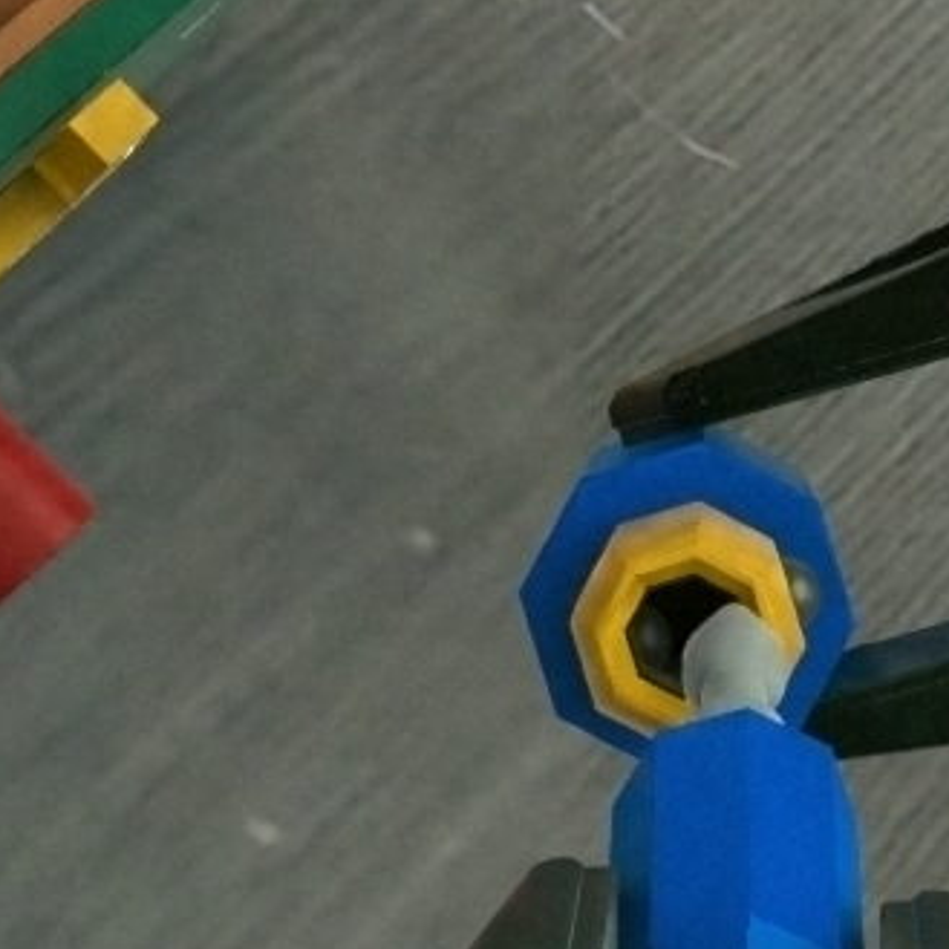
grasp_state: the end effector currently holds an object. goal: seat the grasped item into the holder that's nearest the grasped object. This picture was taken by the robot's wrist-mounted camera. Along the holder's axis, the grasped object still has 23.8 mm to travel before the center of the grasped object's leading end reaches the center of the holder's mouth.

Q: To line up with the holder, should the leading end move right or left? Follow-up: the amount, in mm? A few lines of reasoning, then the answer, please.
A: Leading end at (734, 619), holder at (688, 637)
Gap along the axis ≈ 23.8 mm
Pushed straight in, it lands at (737, 565)
Its miss has a component of 49.5 px right
Scale that way ≈ 20.17 px/mm
Offset = 49.5 / 20.17 = 2.5 mm
So: Left, 2.5 mm

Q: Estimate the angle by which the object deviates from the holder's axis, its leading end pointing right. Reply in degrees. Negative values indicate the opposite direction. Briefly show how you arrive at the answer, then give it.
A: Leading end at (734, 619)
20 mm back along its center line: (735, 849)
If it were straight, that would be at (730, 677)
The difference has a component of 3.2 px right
At about 25.79 px/mm, that's 3.2 / 25.79 = 0.1 mm
Its rear end leans asin(0.1 / 20) = 0° that way
So: 0

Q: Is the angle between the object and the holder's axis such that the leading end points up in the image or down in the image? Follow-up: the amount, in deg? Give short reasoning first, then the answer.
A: Leading end at (734, 619)
20 mm back along its center line: (735, 849)
If it were straight, that would be at (730, 677)
The difference has a component of 176.4 px down in the image
At about 25.51 px/mm, that's 176.4 / 25.51 = 6.9 mm
Its rear end leans asin(6.9 / 20) = 20° that way, so its leading end points up in the image
So: Up, 20 degrees

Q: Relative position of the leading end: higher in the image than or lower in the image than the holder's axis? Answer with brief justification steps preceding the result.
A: Leading end at (734, 619), holder at (688, 637)
Gap along the axis ≈ 23.8 mm
Pushed straight in, it lands at (737, 565)
Its miss has a component of 71.7 px up in the image
Scale that way ≈ 20.01 px/mm
Offset = 71.7 / 20.01 = 3.6 mm
So: Higher
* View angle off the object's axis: 27 degrees
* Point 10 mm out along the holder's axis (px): (684, 662)
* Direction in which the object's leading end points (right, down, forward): [-0.06, -0.42, 0.91]
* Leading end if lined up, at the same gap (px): (678, 701)
